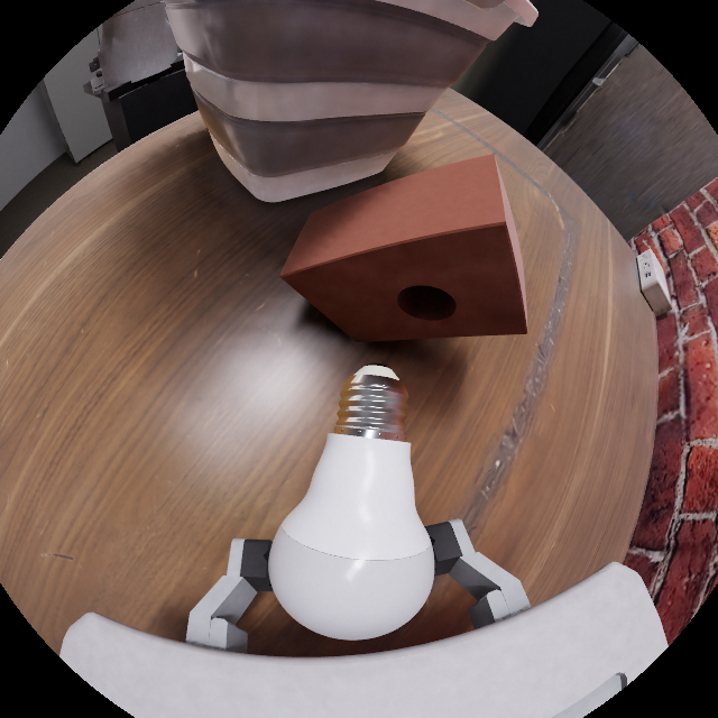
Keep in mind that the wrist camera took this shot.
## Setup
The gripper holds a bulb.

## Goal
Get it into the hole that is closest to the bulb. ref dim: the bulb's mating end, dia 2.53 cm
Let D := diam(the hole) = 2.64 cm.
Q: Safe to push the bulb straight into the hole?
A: Not yet. Tilt the bulb's tail end 6° to the left and 5° toward the viewer, pivoting on its leading end. Move the bulb 1.4 cm to the right and 0.4 cm away from the viewer. Then push it straight in.
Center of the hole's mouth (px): (426, 304)
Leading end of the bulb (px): (378, 364)
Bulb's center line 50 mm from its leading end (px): (361, 499)
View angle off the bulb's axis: 74°
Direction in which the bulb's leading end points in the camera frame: [0.13, -0.95, 0.28]
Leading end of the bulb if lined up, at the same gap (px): (414, 376)
